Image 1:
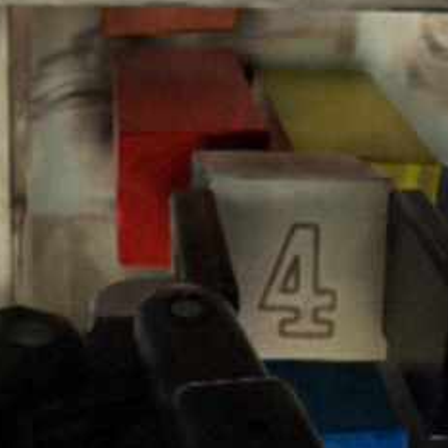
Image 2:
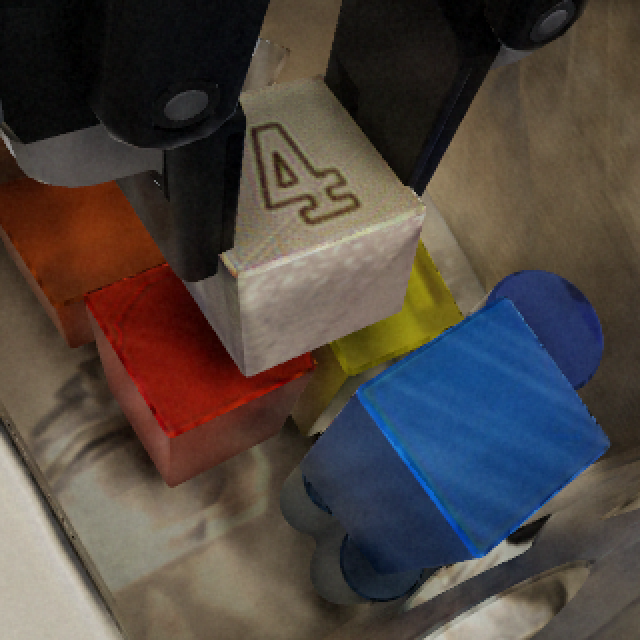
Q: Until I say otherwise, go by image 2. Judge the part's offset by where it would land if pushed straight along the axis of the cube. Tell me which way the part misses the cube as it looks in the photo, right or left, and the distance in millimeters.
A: Right, 10.3 millimeters
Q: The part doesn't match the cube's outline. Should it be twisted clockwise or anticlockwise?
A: anticlockwise
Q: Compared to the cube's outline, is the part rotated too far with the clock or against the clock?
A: with
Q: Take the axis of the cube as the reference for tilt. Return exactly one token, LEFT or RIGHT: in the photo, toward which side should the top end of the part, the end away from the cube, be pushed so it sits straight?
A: RIGHT
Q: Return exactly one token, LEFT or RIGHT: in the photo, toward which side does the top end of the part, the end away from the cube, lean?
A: LEFT
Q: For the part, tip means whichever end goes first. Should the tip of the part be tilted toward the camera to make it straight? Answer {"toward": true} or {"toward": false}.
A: {"toward": false}
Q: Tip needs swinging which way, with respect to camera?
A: Away from the camera.
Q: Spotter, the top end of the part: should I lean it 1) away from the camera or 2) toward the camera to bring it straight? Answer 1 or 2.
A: 2
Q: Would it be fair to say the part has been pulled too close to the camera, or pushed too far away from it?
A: pushed
